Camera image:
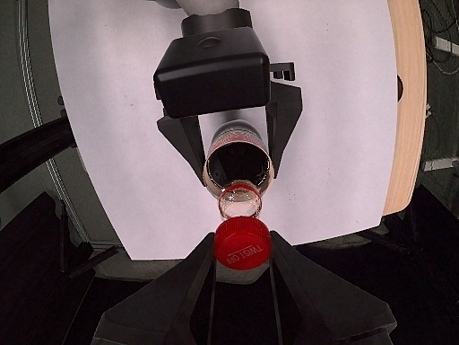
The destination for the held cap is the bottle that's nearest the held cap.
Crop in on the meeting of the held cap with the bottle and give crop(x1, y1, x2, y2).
crop(180, 160, 290, 270)
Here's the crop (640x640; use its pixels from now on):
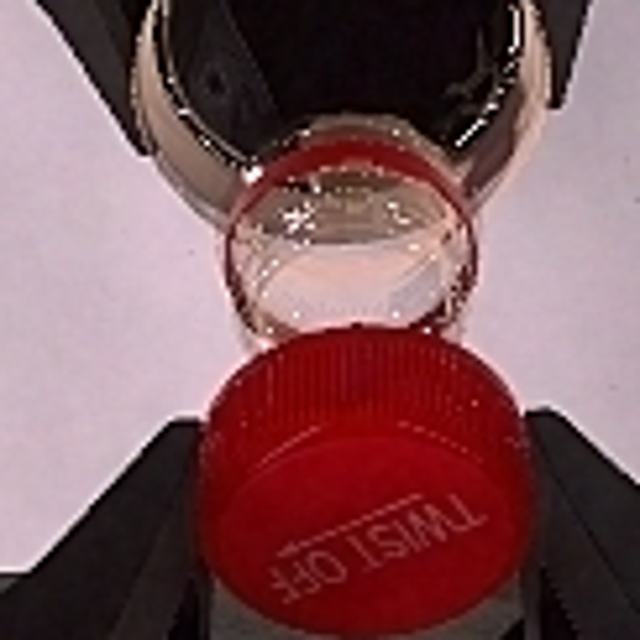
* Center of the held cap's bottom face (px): (363, 446)
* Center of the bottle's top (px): (353, 326)
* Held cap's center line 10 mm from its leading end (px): (365, 522)
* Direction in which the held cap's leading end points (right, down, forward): [0.02, -0.43, 0.90]
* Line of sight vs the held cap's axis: 42.4 deg
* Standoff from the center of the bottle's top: 25 mm
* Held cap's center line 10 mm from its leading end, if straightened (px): (367, 522)
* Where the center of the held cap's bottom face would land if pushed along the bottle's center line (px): (355, 294)

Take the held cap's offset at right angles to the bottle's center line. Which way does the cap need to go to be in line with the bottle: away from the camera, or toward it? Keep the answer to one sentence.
It needs to go away from the camera.

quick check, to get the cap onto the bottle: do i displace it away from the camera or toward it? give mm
away from the camera, 4 mm

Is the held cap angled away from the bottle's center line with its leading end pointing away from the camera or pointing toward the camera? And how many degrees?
0.0 deg

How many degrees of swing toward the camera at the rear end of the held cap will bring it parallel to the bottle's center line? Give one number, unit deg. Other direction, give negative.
0.0

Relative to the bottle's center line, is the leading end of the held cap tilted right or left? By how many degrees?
Right, 0.5 deg
